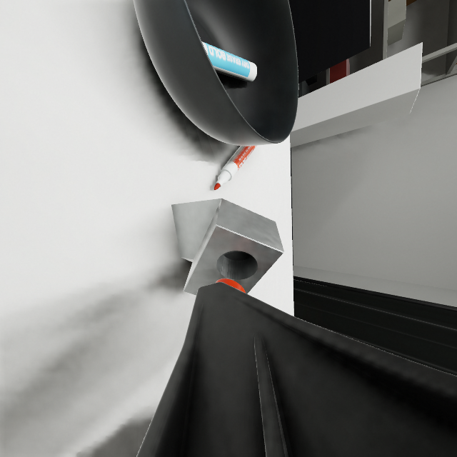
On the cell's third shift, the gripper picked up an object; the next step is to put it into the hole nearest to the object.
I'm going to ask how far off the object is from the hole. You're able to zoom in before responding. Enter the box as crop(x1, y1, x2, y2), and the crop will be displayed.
crop(180, 230, 280, 330)
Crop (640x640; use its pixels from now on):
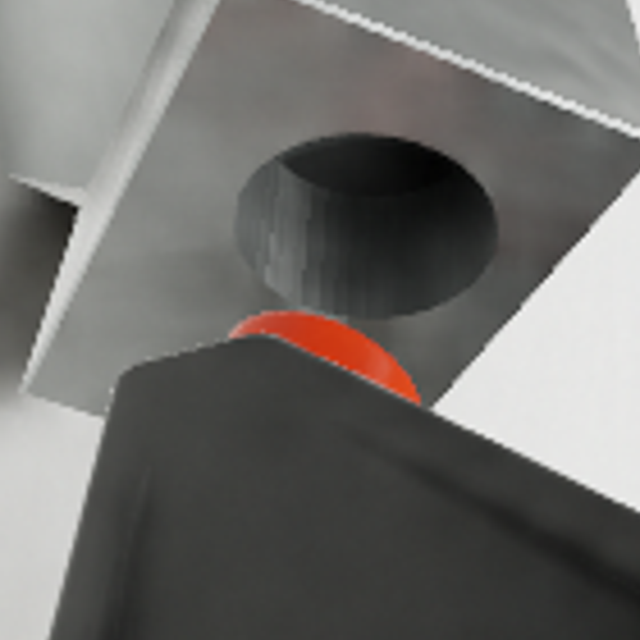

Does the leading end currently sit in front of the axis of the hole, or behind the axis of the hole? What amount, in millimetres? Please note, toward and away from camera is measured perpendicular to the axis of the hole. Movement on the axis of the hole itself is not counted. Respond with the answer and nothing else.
In front, 1.3 mm

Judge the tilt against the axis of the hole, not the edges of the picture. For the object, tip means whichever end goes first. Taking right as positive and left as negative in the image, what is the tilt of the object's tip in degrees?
17°

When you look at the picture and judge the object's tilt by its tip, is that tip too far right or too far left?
The tip is too far right.

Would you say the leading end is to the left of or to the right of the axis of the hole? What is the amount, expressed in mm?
Left, 2.8 mm

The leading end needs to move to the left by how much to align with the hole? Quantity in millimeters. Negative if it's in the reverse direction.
-2.8

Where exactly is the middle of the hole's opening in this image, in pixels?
[364, 232]

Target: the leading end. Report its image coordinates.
[323, 383]

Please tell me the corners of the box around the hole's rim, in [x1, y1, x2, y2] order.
[232, 134, 497, 318]

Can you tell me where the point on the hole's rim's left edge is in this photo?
[232, 224]

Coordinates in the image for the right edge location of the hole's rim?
[497, 241]

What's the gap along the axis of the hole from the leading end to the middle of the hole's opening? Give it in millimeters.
17.8 mm

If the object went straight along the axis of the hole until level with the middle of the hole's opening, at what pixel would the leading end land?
[334, 220]
